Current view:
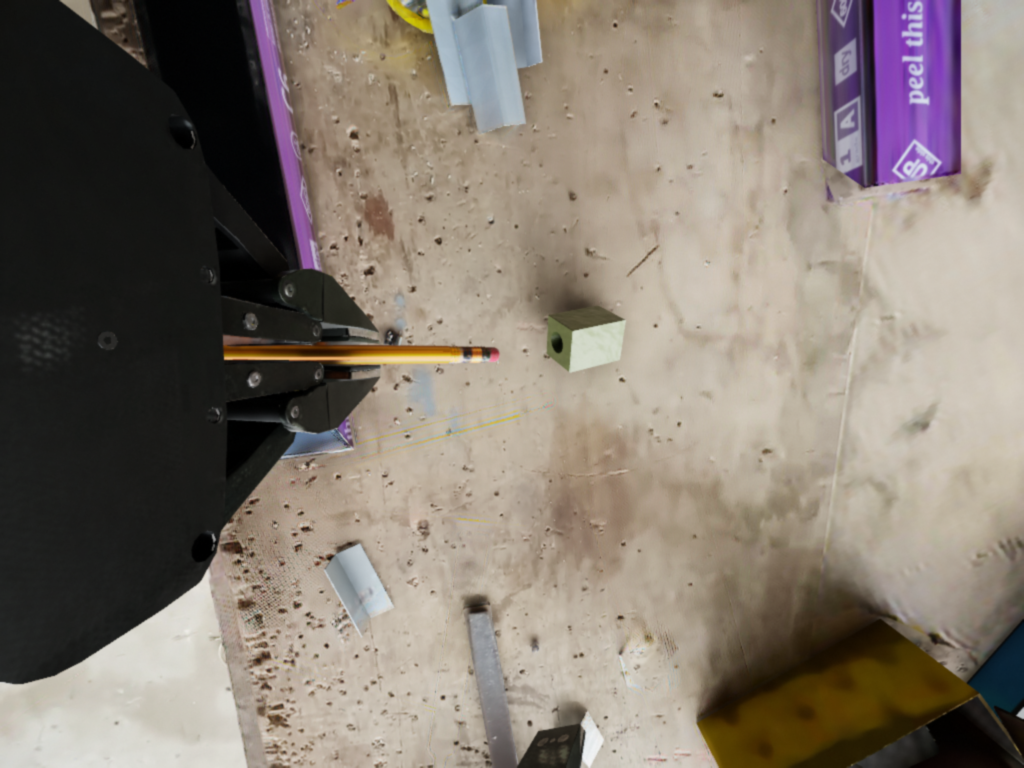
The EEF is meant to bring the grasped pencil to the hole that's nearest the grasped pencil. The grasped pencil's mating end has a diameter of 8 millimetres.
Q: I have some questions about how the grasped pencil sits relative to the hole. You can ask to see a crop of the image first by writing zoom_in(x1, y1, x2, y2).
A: zoom_in(420, 270, 570, 420)
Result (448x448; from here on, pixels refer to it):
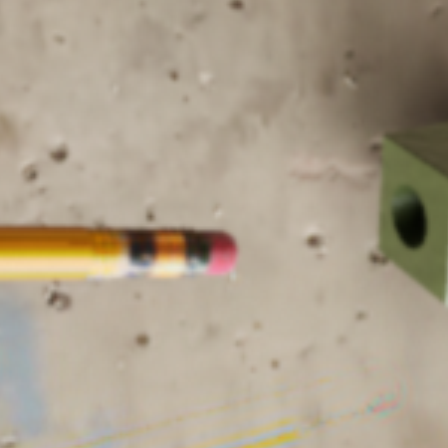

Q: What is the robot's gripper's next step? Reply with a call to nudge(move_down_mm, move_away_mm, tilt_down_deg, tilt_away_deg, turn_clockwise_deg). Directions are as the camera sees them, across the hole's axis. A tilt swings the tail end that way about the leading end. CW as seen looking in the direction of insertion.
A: nudge(0.4, 0.3, 11, 5, 0)

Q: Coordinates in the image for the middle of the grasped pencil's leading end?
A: (235, 252)

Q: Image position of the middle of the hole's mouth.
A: (408, 217)

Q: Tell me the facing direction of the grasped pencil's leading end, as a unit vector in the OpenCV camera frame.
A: [0.89, -0.03, 0.46]

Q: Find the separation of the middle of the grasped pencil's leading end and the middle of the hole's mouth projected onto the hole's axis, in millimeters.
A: 34

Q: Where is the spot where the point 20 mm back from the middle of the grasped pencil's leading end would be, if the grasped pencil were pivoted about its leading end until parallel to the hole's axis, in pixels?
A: (120, 277)

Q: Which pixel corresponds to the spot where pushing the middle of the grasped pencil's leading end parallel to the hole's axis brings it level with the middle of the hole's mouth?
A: (409, 214)
